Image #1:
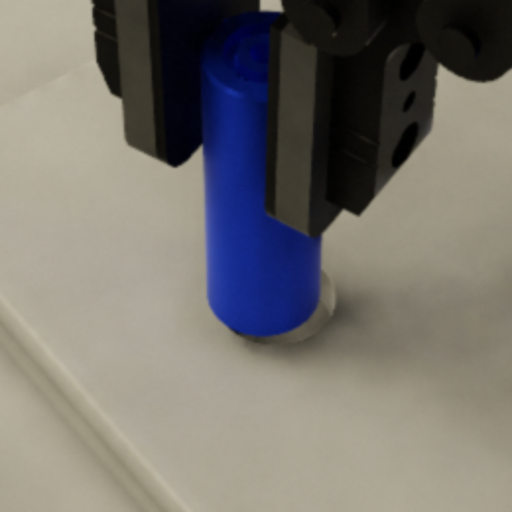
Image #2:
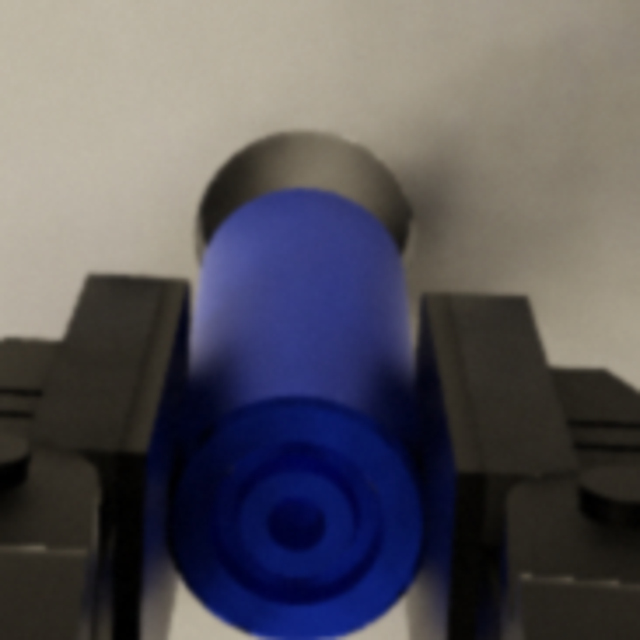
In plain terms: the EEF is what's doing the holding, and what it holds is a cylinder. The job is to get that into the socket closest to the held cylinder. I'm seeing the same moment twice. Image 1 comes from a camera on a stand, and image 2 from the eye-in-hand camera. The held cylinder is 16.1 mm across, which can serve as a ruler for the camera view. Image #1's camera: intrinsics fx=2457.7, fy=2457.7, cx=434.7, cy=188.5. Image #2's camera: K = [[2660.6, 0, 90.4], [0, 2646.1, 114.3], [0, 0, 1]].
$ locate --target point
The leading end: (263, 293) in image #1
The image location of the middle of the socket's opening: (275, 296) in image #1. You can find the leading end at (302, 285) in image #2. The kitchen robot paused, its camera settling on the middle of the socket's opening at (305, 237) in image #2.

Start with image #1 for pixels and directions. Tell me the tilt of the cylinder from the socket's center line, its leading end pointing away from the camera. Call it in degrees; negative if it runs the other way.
1.2
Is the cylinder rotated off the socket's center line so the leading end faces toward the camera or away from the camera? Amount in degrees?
1.2 degrees away
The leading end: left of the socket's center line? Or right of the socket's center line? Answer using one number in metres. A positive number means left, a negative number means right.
0.0016
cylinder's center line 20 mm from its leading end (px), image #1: (263, 202)
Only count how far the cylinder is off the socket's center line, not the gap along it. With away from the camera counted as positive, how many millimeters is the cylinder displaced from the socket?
-2.5 mm
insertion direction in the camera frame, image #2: [0.08, -0.21, 0.97]
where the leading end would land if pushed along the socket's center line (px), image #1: (263, 309)
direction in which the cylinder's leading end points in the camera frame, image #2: [0.08, -0.23, 0.97]
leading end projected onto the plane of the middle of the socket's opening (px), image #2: (302, 272)
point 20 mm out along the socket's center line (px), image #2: (303, 307)
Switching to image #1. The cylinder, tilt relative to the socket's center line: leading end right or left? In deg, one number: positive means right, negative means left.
0.7
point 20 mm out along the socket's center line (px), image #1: (277, 204)
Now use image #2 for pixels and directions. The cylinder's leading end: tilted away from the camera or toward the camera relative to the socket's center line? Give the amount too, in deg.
1.4 degrees toward
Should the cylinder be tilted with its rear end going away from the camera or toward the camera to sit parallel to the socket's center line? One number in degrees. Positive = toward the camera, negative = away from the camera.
1.4
